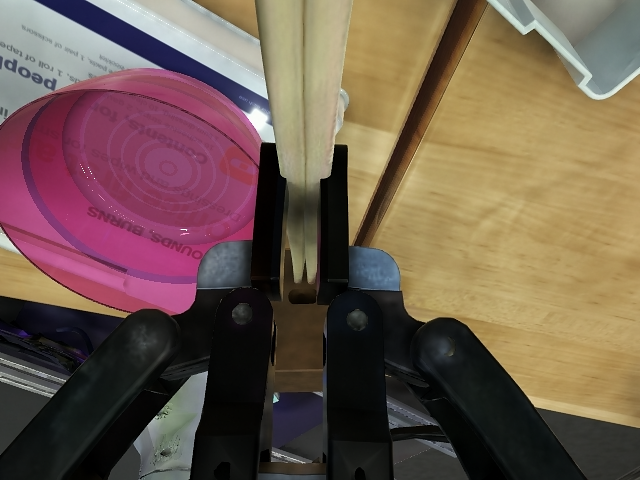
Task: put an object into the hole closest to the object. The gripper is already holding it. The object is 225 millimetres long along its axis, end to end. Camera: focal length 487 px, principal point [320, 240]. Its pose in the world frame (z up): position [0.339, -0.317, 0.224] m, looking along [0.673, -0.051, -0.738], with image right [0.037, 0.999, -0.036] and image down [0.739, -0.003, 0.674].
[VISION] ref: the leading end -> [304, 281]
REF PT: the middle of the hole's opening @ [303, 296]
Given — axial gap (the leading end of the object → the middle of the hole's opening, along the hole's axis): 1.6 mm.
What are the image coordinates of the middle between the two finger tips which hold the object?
[306, 163]
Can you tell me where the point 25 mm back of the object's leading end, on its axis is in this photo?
[304, 270]
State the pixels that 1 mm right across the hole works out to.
2.0
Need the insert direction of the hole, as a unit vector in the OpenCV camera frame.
[0.04, 0.55, 0.84]
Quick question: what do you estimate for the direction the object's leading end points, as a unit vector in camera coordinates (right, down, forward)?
[-0.03, 0.28, 0.96]
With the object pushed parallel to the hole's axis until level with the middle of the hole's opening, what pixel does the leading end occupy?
[304, 282]
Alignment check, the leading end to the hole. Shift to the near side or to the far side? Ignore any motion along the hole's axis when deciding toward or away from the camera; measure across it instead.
Near side
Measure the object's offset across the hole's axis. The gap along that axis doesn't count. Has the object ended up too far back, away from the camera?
Yes
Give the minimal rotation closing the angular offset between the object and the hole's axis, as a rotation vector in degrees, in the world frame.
[1, -17, 5]
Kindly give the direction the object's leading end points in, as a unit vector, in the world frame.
[0.85, -0.08, -0.52]
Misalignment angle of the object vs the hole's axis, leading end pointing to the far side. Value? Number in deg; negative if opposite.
17.6
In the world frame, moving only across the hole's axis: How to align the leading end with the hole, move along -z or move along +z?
+z
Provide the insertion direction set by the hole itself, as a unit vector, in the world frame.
[0.97, 0.00, -0.25]
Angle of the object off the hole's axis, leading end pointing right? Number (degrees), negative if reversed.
-1.8
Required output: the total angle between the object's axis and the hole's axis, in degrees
17.6 degrees
